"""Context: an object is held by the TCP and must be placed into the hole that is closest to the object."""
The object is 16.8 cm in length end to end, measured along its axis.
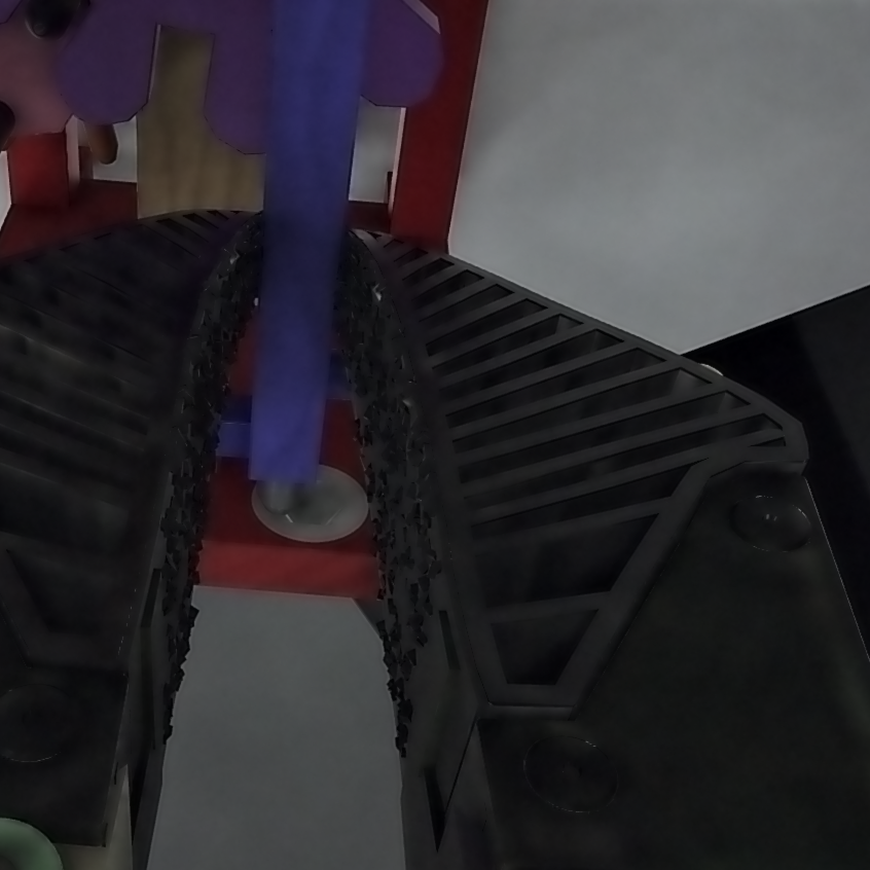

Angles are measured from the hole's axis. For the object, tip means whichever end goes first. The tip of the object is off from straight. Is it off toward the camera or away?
away

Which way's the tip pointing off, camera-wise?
Away from the camera.

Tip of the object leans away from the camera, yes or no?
Yes

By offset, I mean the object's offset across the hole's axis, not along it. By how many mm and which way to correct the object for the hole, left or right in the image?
3.8 mm right

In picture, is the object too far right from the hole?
No

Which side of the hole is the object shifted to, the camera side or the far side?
The camera side, 4.4 mm.

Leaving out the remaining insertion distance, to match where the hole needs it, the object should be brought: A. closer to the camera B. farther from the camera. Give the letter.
B

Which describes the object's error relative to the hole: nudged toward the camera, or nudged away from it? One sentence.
It's nudged toward the camera.
